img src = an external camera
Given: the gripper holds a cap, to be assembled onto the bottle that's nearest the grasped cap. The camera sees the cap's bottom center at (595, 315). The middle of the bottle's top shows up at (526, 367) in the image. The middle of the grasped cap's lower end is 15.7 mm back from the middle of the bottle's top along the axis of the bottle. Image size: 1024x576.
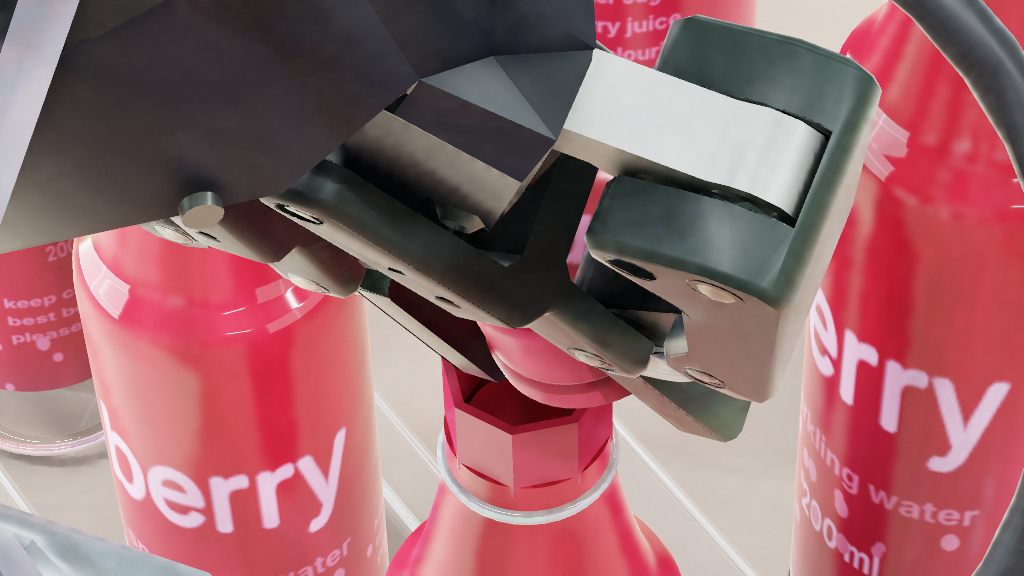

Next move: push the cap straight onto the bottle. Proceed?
Not yet. Swing the cap's tail end 18.0° right and 4.5° to the far side, pivoting on its bottom. Shift the cap 9.6 mm left and 4.0 mm to the far side. Then push it straight on.
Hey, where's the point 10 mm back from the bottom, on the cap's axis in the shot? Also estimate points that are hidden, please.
(572, 274)
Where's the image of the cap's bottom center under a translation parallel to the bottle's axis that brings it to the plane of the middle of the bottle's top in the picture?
(595, 388)
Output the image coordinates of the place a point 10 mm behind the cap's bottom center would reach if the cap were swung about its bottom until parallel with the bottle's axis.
(595, 267)
